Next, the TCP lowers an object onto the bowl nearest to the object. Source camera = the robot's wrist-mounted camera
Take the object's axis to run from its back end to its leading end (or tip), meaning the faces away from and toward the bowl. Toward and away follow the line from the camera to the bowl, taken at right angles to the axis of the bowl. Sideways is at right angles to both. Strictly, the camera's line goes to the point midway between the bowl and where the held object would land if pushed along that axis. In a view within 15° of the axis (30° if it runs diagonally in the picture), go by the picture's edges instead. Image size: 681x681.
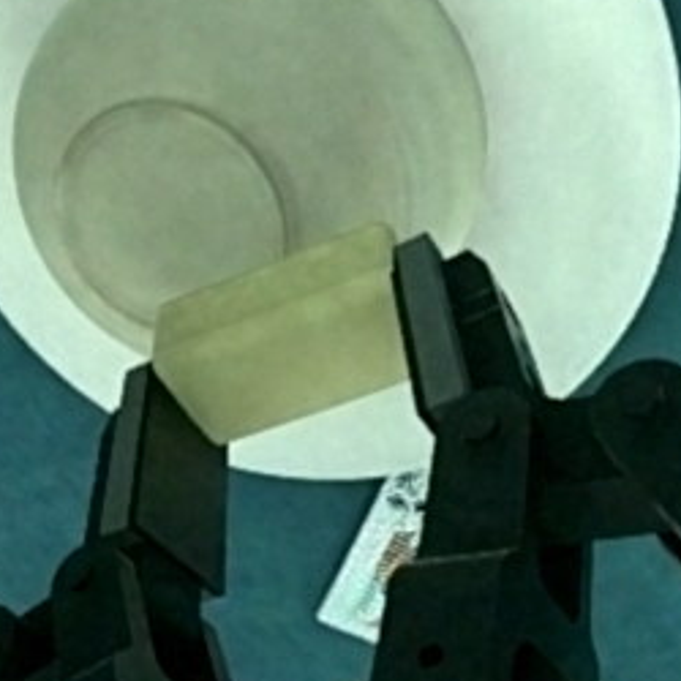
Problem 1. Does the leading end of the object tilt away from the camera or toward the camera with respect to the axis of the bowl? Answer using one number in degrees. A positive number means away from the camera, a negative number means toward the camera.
-1
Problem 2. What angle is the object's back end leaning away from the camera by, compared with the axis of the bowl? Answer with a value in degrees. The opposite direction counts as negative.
1
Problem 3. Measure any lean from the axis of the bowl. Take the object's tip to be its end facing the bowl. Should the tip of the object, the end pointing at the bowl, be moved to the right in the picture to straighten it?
Yes
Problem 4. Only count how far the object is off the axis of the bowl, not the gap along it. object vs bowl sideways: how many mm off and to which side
27.4 mm, right
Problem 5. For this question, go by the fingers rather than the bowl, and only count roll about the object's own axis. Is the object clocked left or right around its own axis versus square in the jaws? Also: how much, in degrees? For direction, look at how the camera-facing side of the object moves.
right, 6 degrees
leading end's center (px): (292, 306)
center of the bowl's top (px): (164, 225)
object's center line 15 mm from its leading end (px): (299, 371)
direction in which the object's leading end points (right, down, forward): [-0.13, -0.56, 0.82]
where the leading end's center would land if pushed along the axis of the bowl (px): (320, 259)
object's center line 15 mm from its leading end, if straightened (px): (266, 351)
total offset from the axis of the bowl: 31.6 mm
